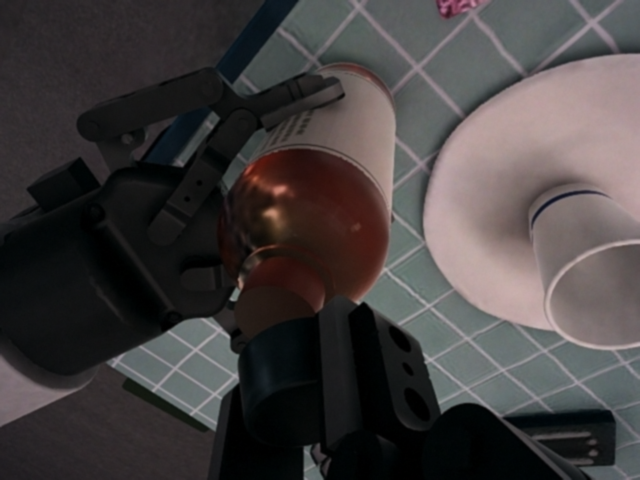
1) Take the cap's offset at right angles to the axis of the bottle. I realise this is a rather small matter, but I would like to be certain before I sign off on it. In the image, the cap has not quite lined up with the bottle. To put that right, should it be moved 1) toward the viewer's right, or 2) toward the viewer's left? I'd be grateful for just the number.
2

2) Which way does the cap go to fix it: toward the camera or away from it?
Away from the camera, 7.2 mm.

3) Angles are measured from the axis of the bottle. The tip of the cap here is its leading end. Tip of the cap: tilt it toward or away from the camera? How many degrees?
Away, 3°

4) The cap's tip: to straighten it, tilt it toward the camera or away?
Away, by 3°.

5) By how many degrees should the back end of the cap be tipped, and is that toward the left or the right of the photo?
22°, toward the left.

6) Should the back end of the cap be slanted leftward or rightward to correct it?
It should be slanted leftward.
